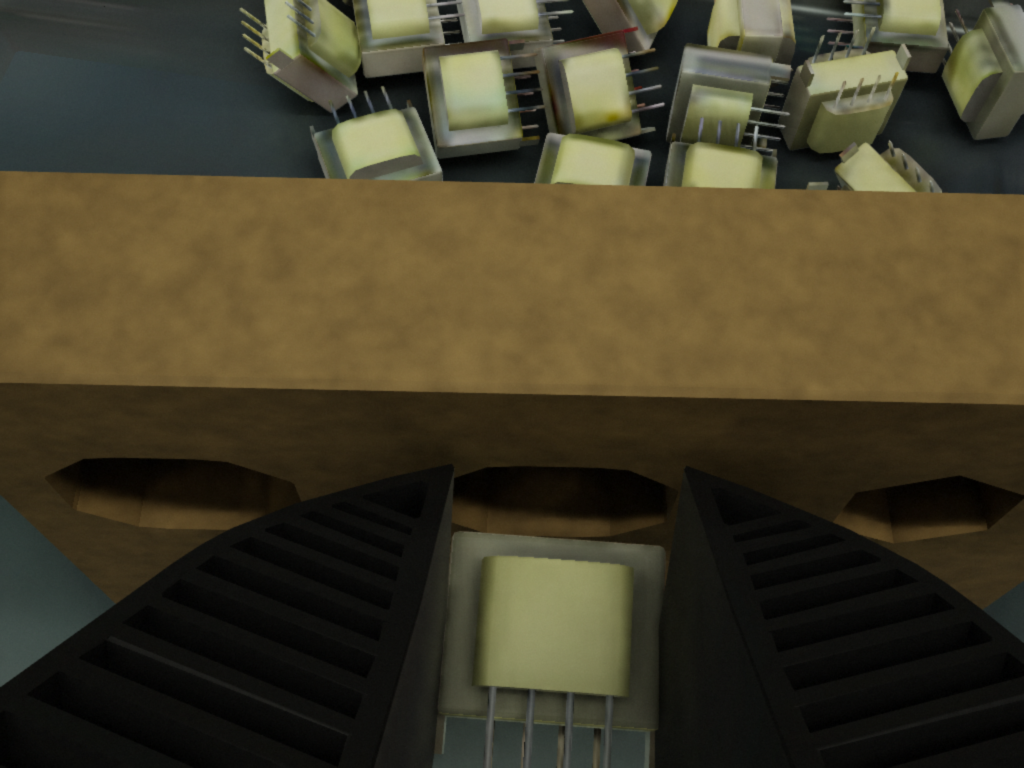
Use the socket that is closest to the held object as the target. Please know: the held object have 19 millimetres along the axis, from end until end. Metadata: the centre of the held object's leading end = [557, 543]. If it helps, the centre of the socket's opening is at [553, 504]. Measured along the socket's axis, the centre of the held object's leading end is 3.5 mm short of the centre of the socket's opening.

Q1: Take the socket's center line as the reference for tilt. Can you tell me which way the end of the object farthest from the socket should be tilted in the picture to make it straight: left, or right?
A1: Right

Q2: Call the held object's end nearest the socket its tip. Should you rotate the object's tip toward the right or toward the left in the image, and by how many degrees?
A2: Toward the left, 4°

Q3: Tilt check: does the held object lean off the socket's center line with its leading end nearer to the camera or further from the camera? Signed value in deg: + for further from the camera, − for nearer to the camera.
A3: -9

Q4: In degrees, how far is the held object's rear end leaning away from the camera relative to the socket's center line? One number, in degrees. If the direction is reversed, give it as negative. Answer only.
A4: 9

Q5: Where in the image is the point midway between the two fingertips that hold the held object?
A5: [553, 621]

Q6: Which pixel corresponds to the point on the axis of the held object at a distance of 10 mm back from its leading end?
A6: [550, 665]

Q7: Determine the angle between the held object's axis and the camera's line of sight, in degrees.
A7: 80

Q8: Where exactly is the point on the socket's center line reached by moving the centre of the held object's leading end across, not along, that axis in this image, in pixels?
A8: [553, 543]

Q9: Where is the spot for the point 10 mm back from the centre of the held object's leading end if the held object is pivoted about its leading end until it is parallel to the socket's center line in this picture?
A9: [558, 662]

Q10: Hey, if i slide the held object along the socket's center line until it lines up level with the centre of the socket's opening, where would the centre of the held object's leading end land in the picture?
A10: [557, 505]
